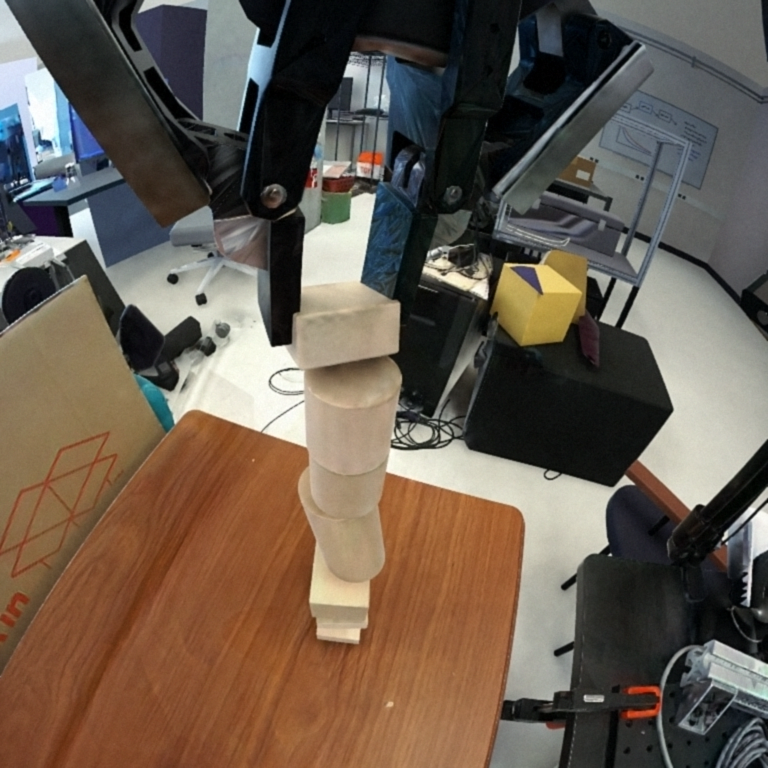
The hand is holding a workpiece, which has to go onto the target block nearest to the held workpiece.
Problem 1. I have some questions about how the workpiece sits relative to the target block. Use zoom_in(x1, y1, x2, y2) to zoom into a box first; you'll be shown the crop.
zoom_in(190, 210, 440, 460)
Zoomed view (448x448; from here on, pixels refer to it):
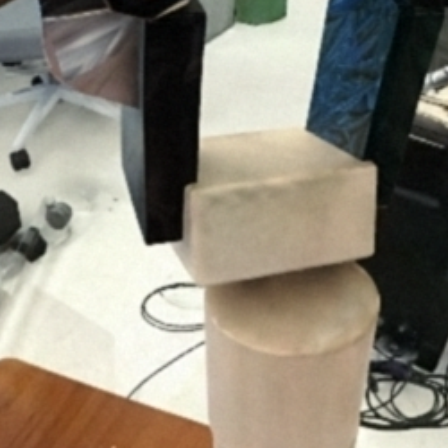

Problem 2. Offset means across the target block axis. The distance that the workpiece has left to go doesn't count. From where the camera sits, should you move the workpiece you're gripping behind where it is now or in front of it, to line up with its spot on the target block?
In front

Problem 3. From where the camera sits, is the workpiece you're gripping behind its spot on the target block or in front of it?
Behind

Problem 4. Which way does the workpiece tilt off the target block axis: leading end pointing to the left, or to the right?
right

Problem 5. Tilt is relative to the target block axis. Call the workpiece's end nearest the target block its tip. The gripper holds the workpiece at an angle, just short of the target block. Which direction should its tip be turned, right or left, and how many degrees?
Left, 5 degrees

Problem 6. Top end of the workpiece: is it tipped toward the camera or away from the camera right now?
away

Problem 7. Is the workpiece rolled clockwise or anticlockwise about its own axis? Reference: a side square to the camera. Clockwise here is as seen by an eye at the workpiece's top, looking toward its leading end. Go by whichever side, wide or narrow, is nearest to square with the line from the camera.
anticlockwise

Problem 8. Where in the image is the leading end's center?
[259, 239]

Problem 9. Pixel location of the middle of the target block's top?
[292, 291]

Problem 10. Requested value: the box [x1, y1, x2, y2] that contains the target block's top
[203, 239, 381, 353]

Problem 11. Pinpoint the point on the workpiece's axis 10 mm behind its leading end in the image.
[257, 181]

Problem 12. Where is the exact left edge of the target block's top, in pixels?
[203, 285]

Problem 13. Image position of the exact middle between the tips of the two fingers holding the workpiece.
[253, 188]

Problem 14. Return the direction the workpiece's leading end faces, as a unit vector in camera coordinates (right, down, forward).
[-0.02, 0.89, 0.47]

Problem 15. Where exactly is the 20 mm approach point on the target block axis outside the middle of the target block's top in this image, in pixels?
[301, 184]

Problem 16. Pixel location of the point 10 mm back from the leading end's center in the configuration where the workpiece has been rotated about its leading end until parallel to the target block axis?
[262, 187]

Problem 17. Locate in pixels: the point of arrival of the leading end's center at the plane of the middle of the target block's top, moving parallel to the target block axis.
[258, 261]
